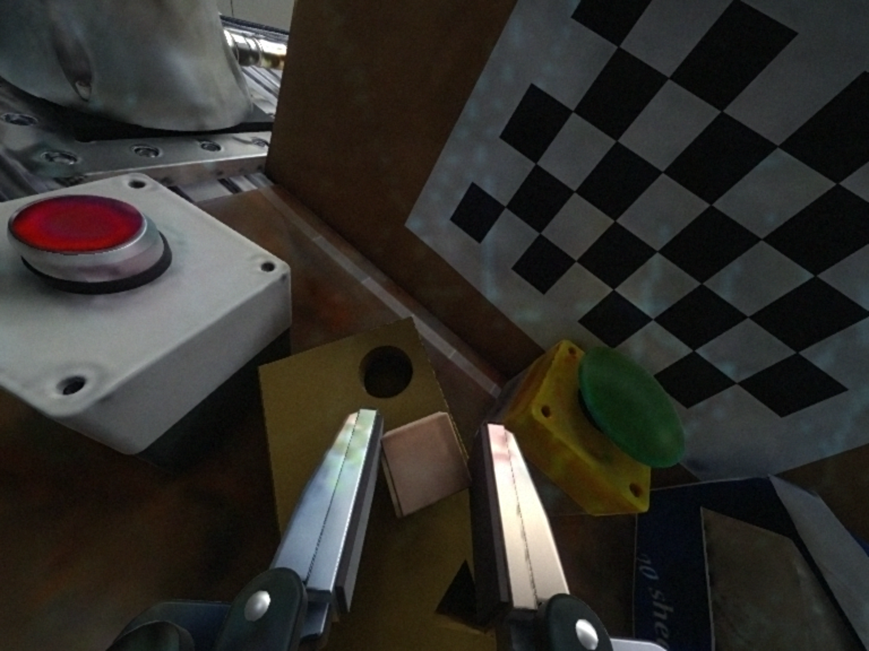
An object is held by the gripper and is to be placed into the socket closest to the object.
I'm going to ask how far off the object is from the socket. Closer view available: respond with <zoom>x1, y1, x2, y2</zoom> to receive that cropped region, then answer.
<zoom>300, 330, 540, 570</zoom>
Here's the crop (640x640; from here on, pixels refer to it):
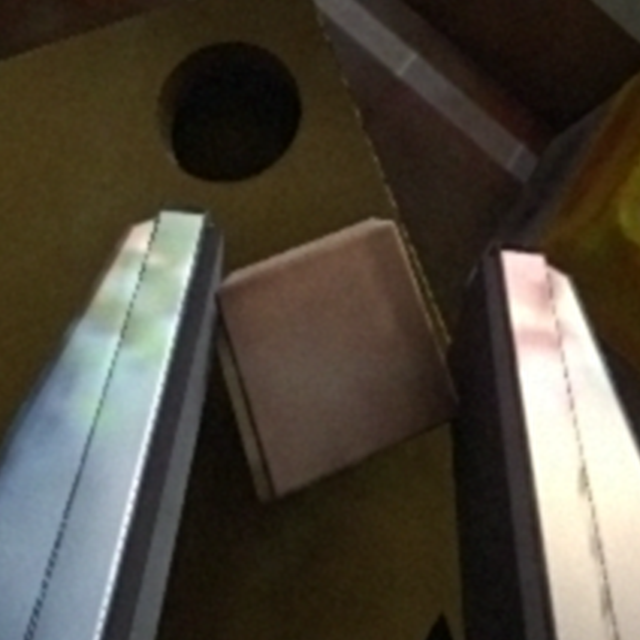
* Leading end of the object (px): (328, 323)
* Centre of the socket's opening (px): (314, 373)
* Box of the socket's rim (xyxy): [209, 257, 425, 504]
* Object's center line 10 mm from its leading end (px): (332, 337)
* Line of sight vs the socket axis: 2 degrees
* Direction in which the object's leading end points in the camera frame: [-0.09, 0.28, 0.96]
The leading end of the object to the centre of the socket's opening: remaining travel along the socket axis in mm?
Hard to tell when looking along the axis: roughly 1 to 13 mm. A look from the side would help.
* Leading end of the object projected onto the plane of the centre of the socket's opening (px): (328, 324)
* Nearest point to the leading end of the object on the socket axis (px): (313, 375)
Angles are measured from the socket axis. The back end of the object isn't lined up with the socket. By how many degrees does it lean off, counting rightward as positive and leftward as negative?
+4°
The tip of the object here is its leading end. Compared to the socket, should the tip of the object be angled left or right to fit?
Right.
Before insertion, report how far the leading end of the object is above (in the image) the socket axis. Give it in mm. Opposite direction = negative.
5.7
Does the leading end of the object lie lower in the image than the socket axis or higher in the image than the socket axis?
Higher
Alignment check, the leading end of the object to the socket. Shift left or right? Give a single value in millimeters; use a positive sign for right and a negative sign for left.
-1.7
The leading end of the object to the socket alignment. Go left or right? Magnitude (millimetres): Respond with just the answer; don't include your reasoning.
1.7 mm left
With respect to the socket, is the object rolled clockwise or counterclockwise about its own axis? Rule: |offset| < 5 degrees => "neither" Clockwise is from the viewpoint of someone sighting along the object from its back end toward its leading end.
neither
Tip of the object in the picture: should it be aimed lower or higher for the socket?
lower
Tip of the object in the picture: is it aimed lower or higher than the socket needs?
higher
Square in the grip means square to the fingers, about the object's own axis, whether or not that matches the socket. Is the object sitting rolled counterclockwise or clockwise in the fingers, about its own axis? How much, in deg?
26 degrees counterclockwise
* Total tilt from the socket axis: 10 degrees
